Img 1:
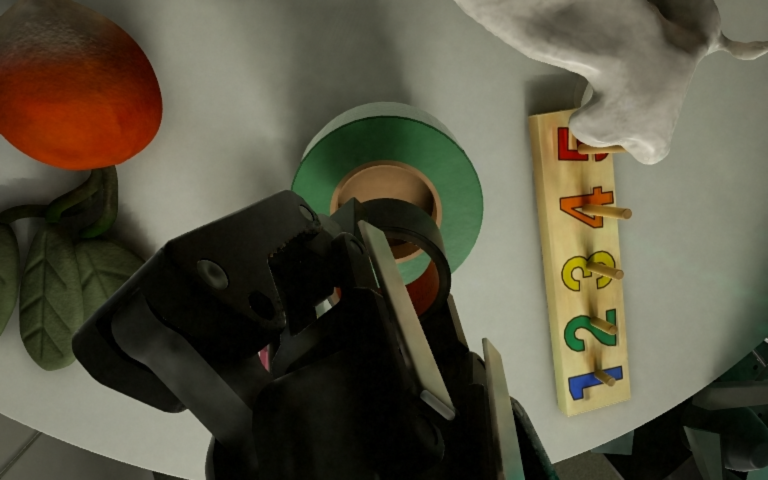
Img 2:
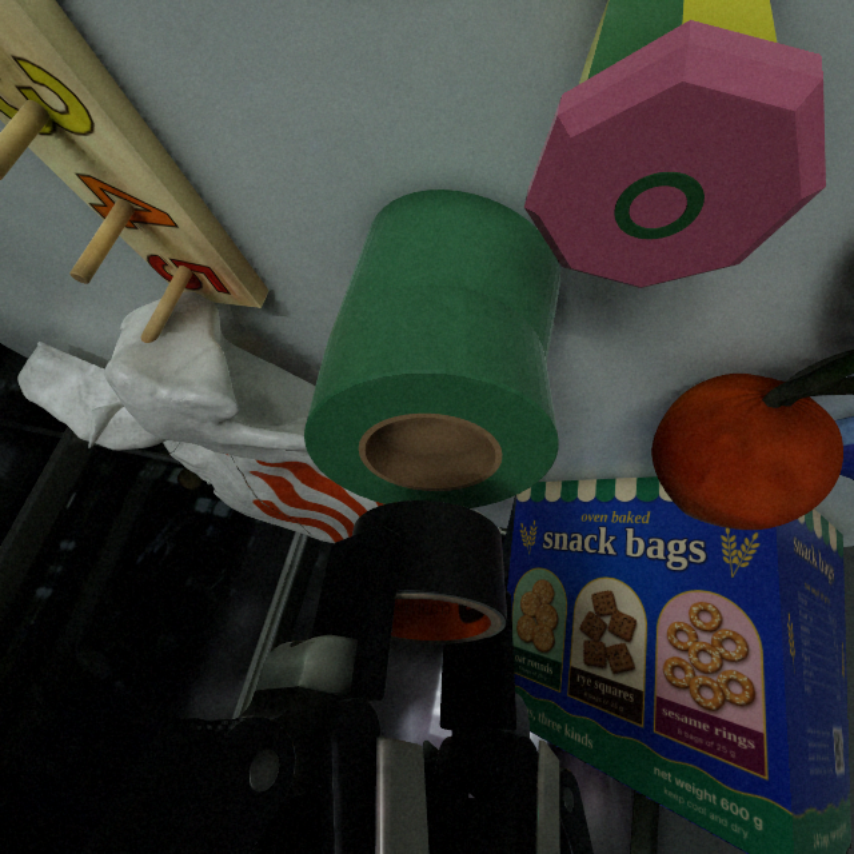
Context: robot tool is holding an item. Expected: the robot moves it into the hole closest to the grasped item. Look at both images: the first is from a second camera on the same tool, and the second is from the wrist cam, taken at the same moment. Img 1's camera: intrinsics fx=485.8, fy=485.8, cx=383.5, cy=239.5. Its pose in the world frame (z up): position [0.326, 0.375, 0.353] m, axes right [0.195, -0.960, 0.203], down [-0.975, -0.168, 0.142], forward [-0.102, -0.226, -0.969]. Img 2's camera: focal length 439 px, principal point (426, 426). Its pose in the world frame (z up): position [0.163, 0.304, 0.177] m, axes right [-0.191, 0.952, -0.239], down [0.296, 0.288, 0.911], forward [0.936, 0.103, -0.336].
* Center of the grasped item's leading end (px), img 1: (386, 249)
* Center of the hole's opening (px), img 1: (386, 214)
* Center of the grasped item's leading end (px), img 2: (427, 537)
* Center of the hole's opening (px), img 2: (430, 457)
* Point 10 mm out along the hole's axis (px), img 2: (429, 481)
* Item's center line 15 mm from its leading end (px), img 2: (424, 584)
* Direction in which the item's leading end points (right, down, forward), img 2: [0.05, -0.76, 0.65]
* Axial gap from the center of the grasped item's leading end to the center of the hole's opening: 31.7 mm
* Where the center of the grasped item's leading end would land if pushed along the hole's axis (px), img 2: (431, 452)
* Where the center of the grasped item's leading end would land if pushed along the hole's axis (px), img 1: (385, 220)

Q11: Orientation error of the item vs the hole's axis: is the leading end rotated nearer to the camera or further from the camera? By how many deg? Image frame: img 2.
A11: Further, 4 degrees

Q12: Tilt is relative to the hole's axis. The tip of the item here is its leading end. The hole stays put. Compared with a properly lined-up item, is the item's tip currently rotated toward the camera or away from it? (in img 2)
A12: The tip is rotated 4° away from the camera.

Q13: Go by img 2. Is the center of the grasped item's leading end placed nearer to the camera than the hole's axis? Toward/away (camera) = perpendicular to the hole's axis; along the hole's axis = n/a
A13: Yes

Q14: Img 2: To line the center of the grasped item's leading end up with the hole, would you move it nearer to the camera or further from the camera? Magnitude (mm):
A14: Further, 3.0 mm
